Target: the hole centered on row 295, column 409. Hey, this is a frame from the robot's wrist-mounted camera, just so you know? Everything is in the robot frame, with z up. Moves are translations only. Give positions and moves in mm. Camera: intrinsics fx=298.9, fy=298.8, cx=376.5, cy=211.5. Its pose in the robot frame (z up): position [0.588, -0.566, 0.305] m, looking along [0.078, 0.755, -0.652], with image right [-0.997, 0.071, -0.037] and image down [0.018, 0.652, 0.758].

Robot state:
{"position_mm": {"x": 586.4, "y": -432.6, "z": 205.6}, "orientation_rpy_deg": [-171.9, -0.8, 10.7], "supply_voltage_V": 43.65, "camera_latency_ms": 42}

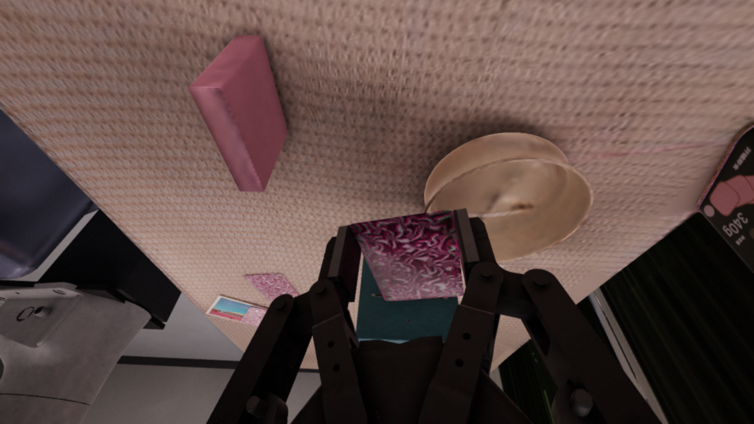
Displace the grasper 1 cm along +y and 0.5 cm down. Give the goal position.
{"x": 586.4, "y": -422.6, "z": 200.6}

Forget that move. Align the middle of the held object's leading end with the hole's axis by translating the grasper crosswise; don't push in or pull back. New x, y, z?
{"x": 595.5, "y": -432.6, "z": 185.1}

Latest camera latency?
42 ms
